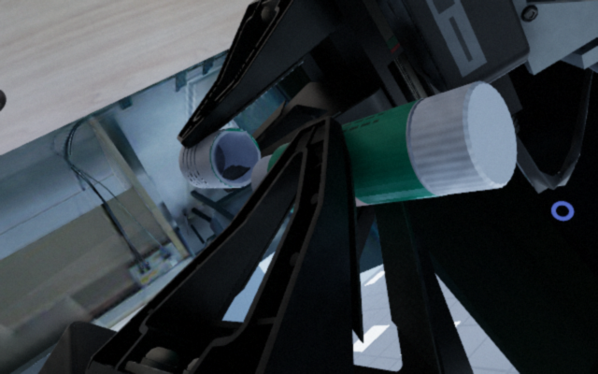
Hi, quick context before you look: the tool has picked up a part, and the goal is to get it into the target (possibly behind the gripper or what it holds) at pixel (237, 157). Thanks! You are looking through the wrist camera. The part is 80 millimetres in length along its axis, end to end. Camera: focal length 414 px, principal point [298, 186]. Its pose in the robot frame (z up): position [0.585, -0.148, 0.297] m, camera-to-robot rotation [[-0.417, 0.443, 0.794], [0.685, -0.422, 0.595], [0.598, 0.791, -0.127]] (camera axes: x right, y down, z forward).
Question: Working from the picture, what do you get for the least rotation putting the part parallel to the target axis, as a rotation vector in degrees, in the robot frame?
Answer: [1, 7, 2]
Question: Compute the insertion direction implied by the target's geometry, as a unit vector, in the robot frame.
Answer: [0.87, 0.00, -0.48]
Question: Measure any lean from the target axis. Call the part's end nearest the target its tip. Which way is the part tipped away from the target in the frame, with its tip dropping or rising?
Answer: dropping
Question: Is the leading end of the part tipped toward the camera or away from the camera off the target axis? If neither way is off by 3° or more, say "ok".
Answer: ok
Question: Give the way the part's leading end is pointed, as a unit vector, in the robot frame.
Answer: [0.92, -0.04, -0.38]
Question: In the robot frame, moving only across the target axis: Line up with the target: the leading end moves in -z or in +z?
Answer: -z
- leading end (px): [273, 182]
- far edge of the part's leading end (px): [295, 180]
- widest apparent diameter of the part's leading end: 55 px
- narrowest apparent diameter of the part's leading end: 44 px
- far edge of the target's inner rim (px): [258, 156]
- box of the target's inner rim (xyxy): [214, 131, 258, 183]
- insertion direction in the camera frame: [-0.65, 0.00, 0.76]
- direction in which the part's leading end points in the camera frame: [-0.64, 0.13, 0.76]
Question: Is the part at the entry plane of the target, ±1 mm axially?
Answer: no
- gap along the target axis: 26 mm
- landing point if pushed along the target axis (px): [235, 183]
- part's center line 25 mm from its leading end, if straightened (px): [322, 182]
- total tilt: 7°
